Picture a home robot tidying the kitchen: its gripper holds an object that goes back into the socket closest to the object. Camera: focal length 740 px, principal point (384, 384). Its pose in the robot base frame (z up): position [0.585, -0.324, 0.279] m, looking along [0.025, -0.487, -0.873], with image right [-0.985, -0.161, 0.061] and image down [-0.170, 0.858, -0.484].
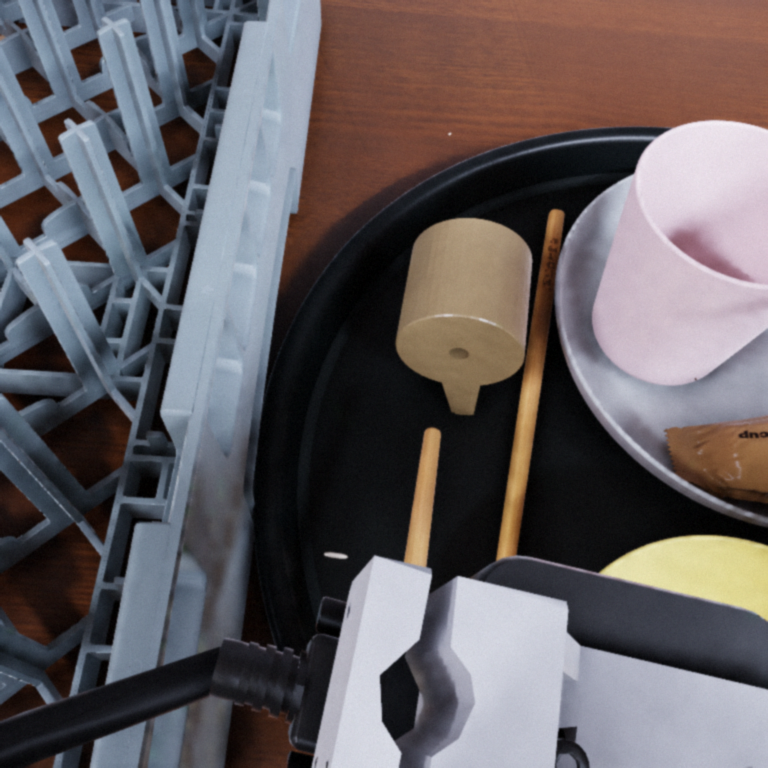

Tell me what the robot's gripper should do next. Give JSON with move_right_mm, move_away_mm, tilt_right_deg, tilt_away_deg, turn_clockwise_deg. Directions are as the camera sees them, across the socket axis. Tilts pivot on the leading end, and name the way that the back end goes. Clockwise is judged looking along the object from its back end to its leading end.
{"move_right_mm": 5.2, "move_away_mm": 2.3, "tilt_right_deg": -1, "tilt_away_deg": 7, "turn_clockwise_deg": 0}
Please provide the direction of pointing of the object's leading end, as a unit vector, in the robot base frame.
[0.00, -0.99, -0.13]
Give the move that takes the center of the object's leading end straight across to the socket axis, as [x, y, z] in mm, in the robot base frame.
[-5.4, 0.0, -2.0]
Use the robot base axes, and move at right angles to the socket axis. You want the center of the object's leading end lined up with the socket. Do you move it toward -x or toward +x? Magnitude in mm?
-x, 5.4 mm
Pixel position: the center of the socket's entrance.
(459, 353)
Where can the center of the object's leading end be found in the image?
(432, 430)
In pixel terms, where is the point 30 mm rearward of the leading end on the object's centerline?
(422, 510)
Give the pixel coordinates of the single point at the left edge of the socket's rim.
(448, 352)
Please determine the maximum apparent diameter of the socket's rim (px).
21 px
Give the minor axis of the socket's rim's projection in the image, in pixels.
11 px
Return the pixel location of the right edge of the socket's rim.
(469, 355)
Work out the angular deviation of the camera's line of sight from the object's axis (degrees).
56°
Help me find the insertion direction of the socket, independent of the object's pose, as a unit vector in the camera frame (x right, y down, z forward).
[0.16, -0.86, 0.49]
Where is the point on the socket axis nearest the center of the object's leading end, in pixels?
(448, 436)
